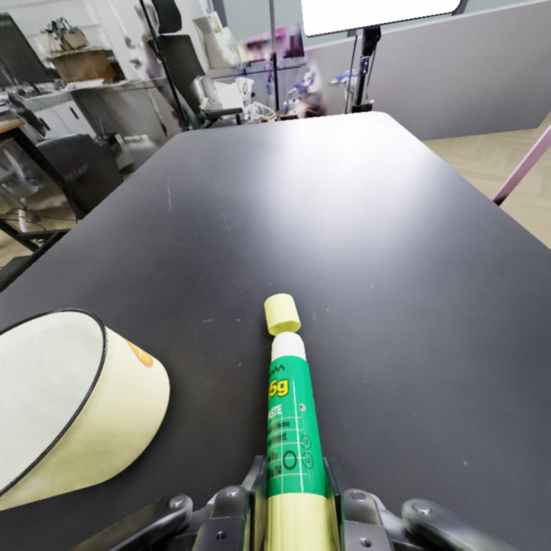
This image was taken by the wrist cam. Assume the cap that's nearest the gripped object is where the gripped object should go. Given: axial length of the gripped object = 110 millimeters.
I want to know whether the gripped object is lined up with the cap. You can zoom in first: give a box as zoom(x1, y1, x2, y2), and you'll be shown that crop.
zoom(170, 270, 390, 490)
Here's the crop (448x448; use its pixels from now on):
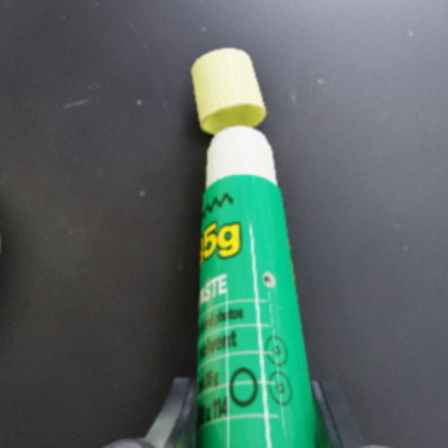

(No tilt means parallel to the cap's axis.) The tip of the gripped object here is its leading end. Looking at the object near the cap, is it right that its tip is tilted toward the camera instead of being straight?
No

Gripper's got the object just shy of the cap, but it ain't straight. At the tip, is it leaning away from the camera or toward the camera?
Away
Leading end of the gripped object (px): (239, 145)
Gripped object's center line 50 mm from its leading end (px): (246, 269)
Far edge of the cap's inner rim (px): (236, 132)
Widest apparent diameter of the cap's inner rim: 61 px
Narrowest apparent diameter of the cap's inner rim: 26 px
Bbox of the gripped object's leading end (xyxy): [210, 125, 268, 165]
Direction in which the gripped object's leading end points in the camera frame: [0.00, -0.52, 0.86]
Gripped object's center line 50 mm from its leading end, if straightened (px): (270, 283)
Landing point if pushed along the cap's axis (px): (232, 118)
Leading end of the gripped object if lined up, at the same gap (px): (239, 147)
